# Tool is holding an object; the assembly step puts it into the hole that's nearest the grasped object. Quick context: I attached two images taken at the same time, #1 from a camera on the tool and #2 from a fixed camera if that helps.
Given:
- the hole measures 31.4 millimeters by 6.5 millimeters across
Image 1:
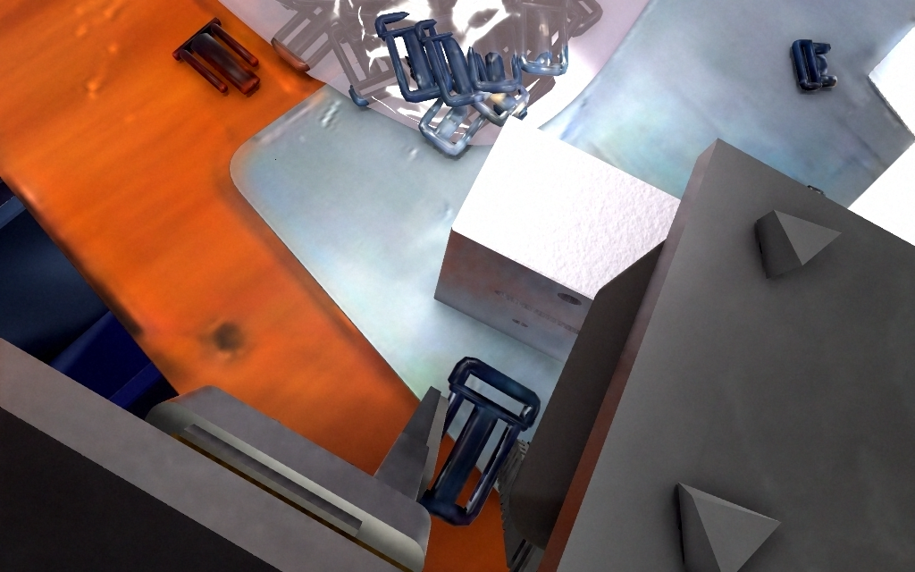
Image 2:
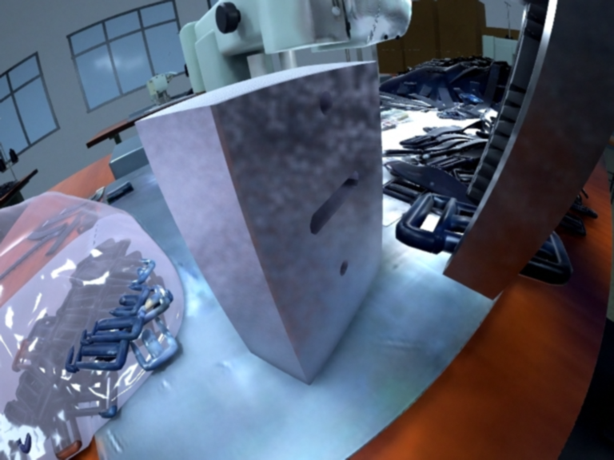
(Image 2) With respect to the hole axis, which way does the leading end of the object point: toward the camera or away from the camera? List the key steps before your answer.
Leading end at (408, 212)
30 mm back along its center line: (519, 243)
If it were straight, that would be at (519, 238)
The difference has a component of 1.0 px toward the camera
At about 0.92 px/mm, that's 1.0 / 0.92 = 1.1 mm
Its rear end leans asin(1.1 / 30) = 2° that way, so its leading end points away from the camera
So: Away

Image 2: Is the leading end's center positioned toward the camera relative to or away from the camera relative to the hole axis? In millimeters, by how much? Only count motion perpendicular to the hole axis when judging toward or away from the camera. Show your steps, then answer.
Image 2: leading end at (408, 212), hole at (337, 199)
Image 1: leading end at (505, 375), hole at (540, 313)
Let g be the gap along the axis, d the offset away from image 2's camera, and s the offset downward in image 2
s ≈ -0.4 mm
In image 2 it looks 18.7 mm out along the axis: 0.9 g + 0.43 d = 18.7
In image 1 it looks -1.7 mm across the axis (right is positive): 0.71 d - 0.7 s = -1.7
Solving: g = 22.1 mm, d = -2.8 mm
So: Toward, 2.8 mm

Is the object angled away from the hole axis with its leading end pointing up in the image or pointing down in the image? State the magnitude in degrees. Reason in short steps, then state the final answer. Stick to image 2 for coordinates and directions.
Leading end at (408, 212)
30 mm back along its center line: (519, 243)
If it were straight, that would be at (519, 238)
The difference has a component of 4.9 px down in the image
At about 4.17 px/mm, that's 4.9 / 4.17 = 1.2 mm
Its rear end leans asin(1.2 / 30) = 2° that way, so its leading end points up in the image
So: Up, 2 degrees

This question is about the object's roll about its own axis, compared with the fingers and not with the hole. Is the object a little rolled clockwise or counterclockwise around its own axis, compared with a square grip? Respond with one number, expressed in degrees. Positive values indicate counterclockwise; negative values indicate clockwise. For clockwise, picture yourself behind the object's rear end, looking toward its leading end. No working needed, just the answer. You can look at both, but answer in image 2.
-12

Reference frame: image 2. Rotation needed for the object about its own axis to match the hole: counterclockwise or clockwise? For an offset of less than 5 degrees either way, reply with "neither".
Counterclockwise
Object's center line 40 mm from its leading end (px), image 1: (438, 501)
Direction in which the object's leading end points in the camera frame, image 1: [0.49, -0.85, 0.19]
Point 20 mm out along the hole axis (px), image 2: (403, 212)
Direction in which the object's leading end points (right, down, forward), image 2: [-0.81, -0.26, 0.53]
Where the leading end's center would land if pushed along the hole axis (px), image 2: (333, 197)
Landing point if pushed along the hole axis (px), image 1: (535, 309)
